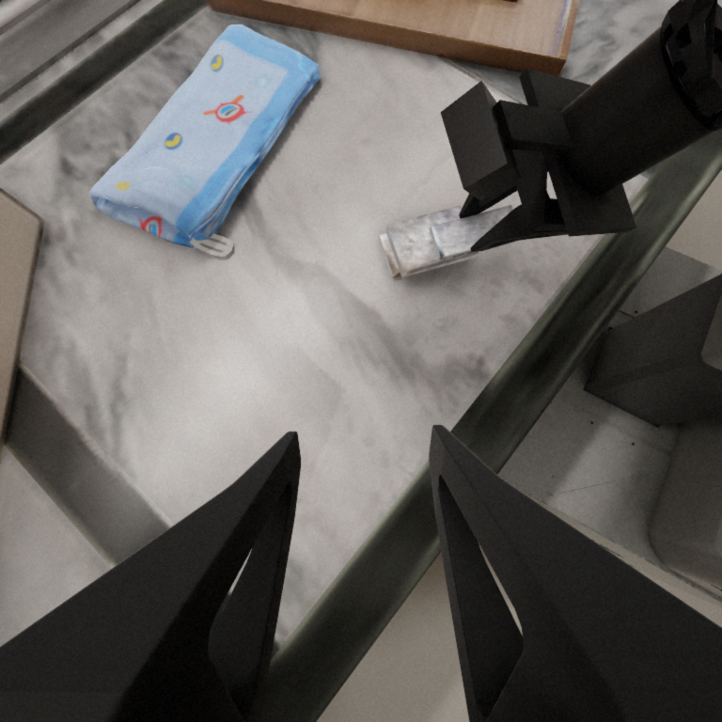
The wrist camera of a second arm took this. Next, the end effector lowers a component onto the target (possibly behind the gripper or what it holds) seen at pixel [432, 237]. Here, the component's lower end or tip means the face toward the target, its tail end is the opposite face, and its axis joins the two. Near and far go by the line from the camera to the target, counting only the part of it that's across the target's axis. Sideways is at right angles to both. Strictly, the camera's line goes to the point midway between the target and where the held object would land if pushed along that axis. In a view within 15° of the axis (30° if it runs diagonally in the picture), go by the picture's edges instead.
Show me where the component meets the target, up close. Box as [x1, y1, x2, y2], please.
[320, 100, 590, 370]
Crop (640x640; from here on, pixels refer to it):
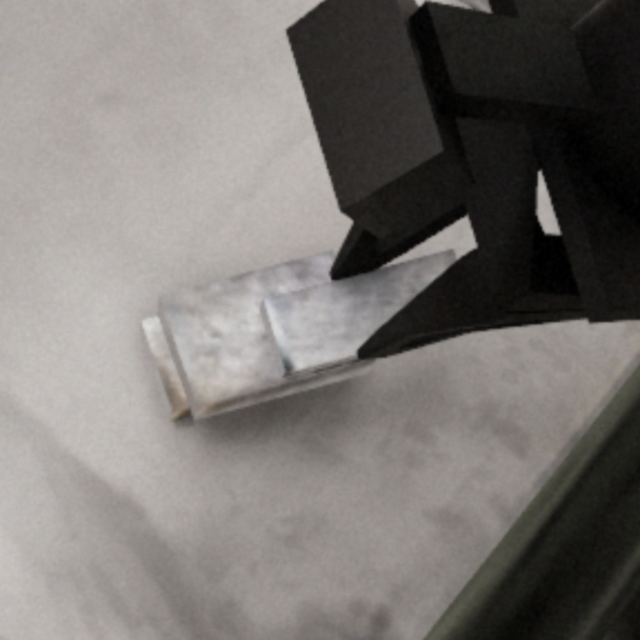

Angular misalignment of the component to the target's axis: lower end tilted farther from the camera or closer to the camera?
farther

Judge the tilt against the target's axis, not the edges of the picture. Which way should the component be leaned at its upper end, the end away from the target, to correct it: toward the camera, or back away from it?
Back away from it

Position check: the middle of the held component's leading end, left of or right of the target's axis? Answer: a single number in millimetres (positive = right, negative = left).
33.3

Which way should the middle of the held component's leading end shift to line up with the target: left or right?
left

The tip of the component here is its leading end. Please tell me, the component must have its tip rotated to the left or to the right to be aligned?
To the right.

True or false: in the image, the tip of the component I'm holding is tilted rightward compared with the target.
False

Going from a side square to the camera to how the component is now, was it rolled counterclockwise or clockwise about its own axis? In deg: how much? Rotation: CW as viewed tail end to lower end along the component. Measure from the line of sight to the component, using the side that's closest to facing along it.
36 deg clockwise

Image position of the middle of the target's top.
(266, 325)

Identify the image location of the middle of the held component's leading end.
(362, 318)

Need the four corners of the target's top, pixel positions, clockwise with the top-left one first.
(157, 295), (333, 248), (378, 356), (196, 406)

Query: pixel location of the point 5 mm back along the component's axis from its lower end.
(367, 313)

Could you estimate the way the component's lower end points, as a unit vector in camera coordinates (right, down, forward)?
[-0.02, 0.07, 1.00]

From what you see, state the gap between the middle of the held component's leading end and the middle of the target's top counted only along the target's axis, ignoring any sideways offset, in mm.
10.7

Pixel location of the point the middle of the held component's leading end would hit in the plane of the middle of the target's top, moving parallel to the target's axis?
(354, 335)
